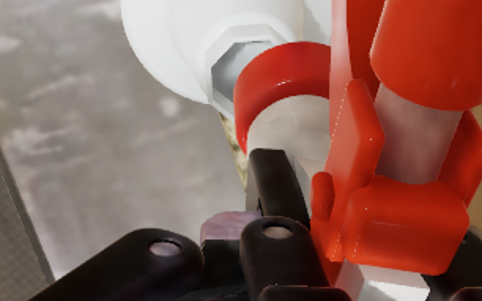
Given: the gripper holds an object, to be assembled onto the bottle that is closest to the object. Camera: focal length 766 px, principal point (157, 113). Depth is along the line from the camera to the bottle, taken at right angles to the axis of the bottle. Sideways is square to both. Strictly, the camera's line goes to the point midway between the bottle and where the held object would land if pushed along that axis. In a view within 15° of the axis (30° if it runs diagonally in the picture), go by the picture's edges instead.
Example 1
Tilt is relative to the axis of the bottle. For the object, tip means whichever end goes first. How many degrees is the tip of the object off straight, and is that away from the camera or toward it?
13.7°, toward the camera
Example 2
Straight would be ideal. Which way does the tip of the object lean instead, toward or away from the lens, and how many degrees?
Toward the lens, 13.7°
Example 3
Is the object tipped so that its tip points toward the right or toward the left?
Its tip points toward the right.
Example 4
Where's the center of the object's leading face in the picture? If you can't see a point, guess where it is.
(297, 95)
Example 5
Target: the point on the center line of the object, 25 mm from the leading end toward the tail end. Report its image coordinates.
(308, 159)
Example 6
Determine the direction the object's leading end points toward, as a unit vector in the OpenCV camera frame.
[0.04, -0.61, 0.79]
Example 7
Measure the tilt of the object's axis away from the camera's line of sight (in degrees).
36.9°
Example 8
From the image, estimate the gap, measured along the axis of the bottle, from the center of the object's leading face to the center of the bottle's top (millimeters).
13.3 mm
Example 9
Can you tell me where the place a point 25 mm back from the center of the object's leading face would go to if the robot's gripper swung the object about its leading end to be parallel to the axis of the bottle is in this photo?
(313, 135)
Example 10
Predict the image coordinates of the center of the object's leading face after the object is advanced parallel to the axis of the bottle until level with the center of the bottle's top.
(290, 77)
